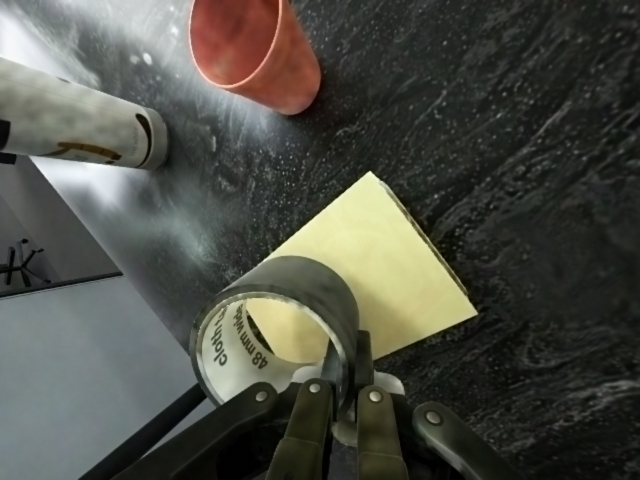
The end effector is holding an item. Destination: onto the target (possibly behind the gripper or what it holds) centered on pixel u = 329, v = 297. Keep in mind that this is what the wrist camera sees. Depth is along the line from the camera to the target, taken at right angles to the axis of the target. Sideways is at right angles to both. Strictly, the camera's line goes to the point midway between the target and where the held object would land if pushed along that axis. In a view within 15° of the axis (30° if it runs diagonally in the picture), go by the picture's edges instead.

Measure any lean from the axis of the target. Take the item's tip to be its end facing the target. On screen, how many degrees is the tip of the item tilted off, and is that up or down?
11°, up

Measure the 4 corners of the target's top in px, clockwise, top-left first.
[231, 286], [369, 169], [480, 314], [299, 394]

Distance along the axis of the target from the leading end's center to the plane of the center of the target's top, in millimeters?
23 mm

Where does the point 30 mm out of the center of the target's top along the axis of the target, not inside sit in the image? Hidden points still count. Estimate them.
[313, 314]

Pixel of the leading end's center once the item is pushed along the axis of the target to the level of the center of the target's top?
[309, 303]

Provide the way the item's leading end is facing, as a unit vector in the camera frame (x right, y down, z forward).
[0.18, -0.20, 0.96]

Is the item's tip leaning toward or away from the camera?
It's leaning away from the camera.

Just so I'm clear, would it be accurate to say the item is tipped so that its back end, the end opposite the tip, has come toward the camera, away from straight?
Yes

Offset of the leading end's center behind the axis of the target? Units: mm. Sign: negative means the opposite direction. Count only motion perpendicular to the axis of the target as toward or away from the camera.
17

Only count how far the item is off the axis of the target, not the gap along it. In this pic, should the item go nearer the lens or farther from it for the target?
Nearer
